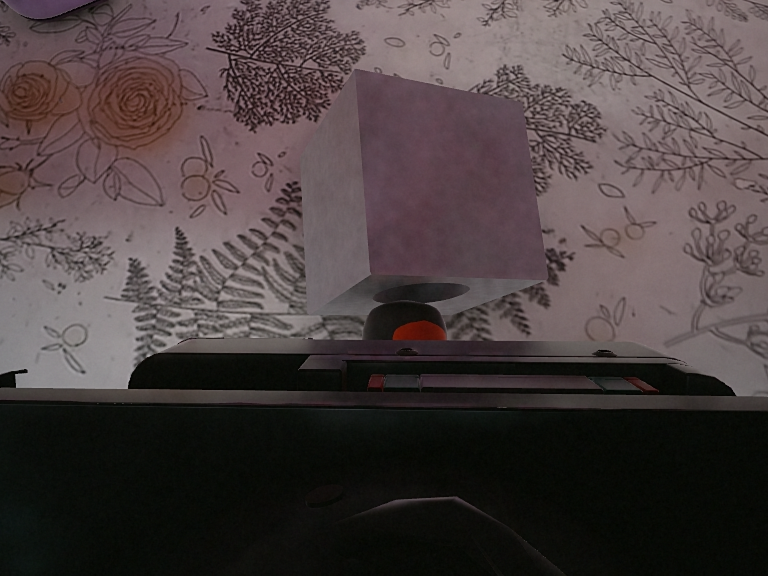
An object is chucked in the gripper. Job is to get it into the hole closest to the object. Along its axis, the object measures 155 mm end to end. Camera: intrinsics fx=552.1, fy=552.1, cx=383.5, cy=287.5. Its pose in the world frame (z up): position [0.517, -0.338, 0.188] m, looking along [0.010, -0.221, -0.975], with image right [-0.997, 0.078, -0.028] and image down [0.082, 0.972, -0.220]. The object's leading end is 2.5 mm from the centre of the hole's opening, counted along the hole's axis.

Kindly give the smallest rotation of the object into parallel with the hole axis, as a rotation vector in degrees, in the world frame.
[-2, 0, 4]
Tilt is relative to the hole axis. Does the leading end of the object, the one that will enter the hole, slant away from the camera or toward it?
away
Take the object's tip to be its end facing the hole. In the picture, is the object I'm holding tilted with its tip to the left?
No
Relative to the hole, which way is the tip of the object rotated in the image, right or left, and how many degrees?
Right, 4.2 degrees
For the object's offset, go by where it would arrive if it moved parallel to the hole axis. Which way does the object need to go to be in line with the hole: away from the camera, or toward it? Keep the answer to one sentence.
It needs to go away from the camera.
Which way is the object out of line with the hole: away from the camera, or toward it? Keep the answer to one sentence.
It is out of line toward the camera.
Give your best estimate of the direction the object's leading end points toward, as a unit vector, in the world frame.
[-0.07, -1.00, -0.03]
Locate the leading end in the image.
[403, 302]
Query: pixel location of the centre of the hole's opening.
[420, 294]
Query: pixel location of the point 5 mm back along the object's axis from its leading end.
[404, 321]
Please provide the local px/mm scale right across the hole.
3.7
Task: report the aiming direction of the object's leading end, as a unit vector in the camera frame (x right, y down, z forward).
[0.00, -0.97, 0.25]
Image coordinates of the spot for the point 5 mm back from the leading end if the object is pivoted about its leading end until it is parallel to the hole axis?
[405, 321]
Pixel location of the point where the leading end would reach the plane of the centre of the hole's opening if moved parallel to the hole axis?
[403, 293]
